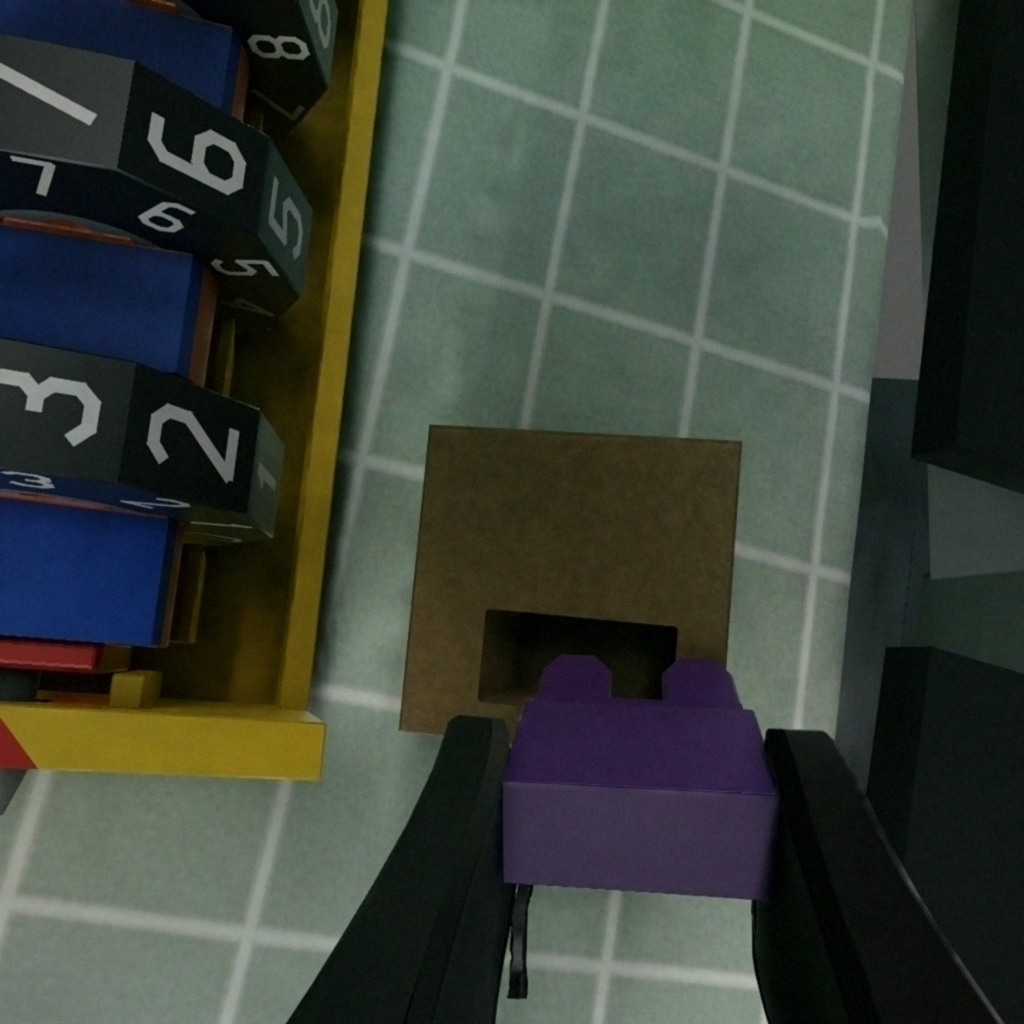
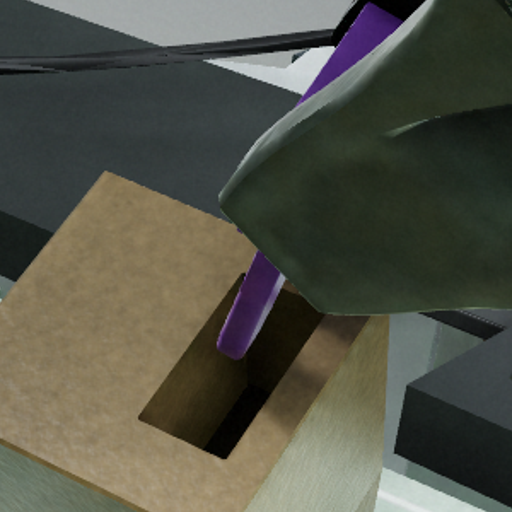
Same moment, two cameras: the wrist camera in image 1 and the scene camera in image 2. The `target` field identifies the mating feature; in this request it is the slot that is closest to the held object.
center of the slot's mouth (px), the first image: (575, 664)
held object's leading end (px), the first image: (636, 668)
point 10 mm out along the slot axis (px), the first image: (566, 668)
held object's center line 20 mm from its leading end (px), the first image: (637, 724)
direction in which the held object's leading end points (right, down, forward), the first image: [0.13, -0.18, 0.98]
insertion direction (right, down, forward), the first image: [0.20, 0.11, 0.97]
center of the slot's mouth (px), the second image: (234, 362)
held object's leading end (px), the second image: (262, 300)
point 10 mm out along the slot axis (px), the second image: (231, 319)
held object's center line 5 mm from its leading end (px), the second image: (272, 280)
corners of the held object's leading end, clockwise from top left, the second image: (287, 237), (311, 251), (237, 366), (211, 351)
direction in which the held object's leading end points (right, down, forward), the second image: [-0.22, 0.49, 0.84]
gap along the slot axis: 0.3 cm
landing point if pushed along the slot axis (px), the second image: (263, 314)
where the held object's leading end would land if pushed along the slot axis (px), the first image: (638, 667)

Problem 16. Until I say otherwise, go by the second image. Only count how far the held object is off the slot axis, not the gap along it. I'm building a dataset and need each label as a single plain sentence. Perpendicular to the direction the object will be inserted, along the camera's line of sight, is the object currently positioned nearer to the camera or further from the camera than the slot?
It is positioned further from the camera.

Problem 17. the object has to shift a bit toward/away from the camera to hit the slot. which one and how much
toward, 8 mm

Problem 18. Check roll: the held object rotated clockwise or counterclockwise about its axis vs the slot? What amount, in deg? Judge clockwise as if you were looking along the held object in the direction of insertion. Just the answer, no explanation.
3° counterclockwise

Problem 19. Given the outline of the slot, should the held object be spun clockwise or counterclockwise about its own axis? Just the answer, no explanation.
clockwise

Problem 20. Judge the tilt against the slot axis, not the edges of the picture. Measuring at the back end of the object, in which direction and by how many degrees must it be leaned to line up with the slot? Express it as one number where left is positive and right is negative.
+16°

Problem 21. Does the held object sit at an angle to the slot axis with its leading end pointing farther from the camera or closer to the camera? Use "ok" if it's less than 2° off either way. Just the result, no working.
farther
